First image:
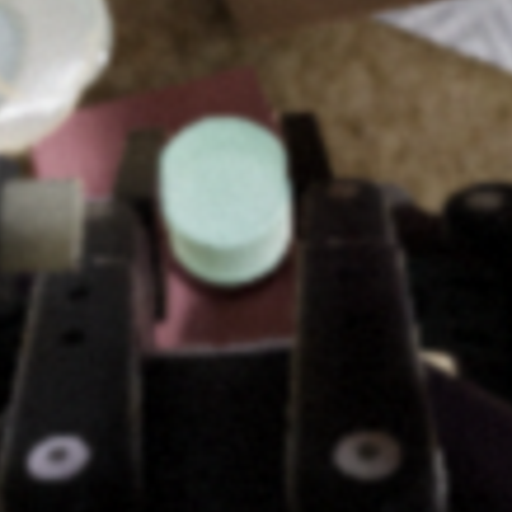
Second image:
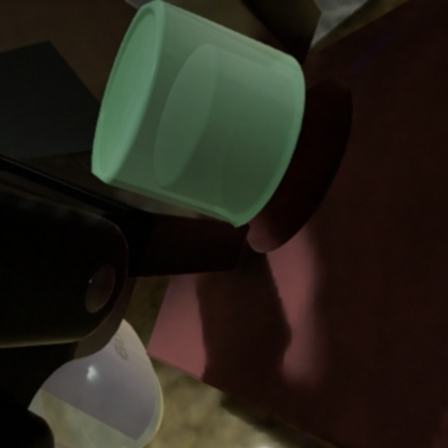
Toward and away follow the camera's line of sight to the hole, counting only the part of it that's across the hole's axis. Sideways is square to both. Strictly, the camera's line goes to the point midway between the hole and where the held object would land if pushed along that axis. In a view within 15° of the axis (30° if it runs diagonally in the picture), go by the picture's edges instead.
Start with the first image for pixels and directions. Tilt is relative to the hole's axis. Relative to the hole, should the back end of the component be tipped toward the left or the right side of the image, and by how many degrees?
Toward the right side, 4 degrees

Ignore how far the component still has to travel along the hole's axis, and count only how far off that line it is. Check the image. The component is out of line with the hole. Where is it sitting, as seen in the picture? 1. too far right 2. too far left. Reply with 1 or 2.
1

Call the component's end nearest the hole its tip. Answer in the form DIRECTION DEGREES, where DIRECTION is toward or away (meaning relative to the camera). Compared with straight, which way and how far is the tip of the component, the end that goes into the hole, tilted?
away 3

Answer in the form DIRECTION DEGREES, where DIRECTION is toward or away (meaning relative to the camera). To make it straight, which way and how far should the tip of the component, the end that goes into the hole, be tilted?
toward 3

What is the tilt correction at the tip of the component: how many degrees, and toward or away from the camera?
3° toward the camera
